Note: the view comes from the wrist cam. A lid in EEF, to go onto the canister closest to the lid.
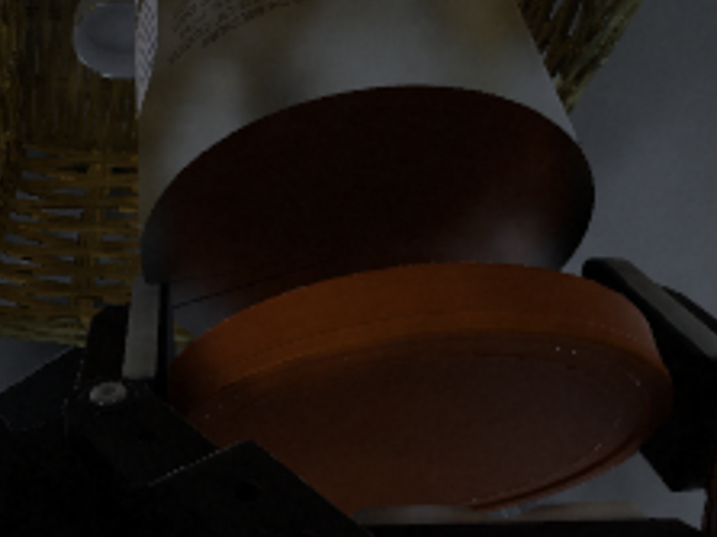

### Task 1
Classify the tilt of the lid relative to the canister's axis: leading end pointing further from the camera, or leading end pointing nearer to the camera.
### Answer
nearer

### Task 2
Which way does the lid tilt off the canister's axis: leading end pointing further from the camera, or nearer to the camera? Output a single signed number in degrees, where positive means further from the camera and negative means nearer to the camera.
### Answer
-3

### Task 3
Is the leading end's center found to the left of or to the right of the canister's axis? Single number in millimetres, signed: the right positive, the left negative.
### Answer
0.4

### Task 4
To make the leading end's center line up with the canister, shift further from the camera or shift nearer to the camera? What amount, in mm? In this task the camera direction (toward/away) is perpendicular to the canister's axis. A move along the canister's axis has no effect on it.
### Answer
12.6 mm nearer

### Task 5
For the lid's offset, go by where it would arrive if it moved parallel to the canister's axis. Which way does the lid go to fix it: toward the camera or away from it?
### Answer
Toward the camera, 12.6 mm.

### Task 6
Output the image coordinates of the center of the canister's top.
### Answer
[361, 251]

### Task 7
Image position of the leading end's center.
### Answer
[394, 393]

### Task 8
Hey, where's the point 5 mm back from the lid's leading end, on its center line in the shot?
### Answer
[400, 422]

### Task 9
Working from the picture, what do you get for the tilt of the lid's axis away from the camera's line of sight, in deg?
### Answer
66

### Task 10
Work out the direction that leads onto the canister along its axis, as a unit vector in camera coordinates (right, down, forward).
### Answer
[-0.04, -0.78, 0.62]

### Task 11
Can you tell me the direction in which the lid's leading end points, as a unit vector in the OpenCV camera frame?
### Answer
[-0.03, -0.81, 0.59]

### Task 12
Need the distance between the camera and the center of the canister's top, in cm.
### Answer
14.9 cm

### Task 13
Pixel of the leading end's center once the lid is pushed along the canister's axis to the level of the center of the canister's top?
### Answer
[373, 291]

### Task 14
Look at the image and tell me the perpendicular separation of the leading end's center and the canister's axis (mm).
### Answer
12.6
